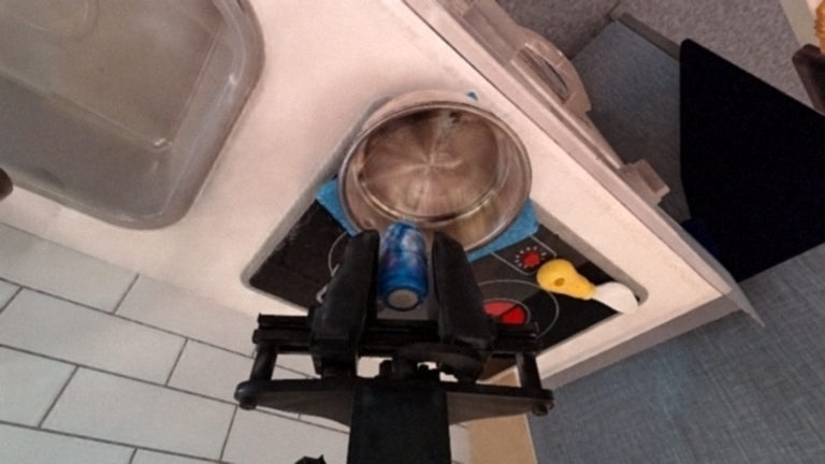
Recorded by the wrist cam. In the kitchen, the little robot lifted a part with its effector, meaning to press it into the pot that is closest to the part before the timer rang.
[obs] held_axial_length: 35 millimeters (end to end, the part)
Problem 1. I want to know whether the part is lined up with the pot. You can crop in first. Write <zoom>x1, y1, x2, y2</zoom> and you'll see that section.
<zoom>200, 0, 610, 410</zoom>
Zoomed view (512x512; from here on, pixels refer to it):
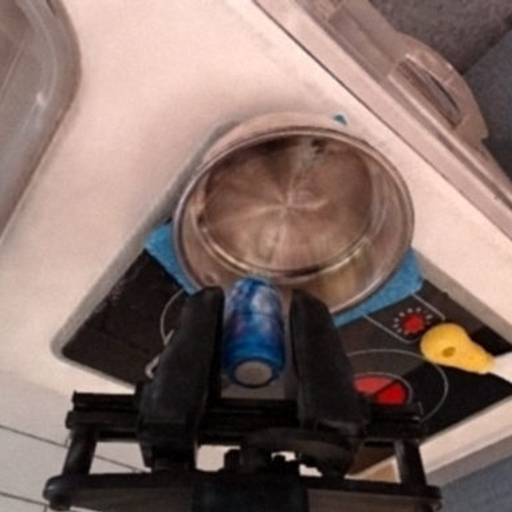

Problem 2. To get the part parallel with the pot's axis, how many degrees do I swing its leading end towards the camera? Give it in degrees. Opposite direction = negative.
-1

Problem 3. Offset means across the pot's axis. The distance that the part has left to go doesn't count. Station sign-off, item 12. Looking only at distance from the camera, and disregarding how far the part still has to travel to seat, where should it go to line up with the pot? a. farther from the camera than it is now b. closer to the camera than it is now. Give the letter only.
b

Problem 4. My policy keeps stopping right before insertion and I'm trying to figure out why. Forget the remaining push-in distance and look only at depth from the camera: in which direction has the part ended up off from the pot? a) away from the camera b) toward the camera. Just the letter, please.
a

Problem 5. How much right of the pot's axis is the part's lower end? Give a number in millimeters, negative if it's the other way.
-16

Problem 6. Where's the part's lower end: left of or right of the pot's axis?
Left

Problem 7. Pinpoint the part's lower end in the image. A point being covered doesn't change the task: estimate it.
(253, 298)

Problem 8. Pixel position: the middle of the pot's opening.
(292, 242)

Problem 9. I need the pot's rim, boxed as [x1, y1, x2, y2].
[179, 136, 405, 319]

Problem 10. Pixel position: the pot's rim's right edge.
(405, 236)

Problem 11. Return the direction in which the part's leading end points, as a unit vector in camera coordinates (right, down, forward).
[-0.01, -0.69, 0.72]

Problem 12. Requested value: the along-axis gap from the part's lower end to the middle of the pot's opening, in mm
26

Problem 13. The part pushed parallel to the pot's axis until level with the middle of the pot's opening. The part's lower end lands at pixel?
(253, 254)
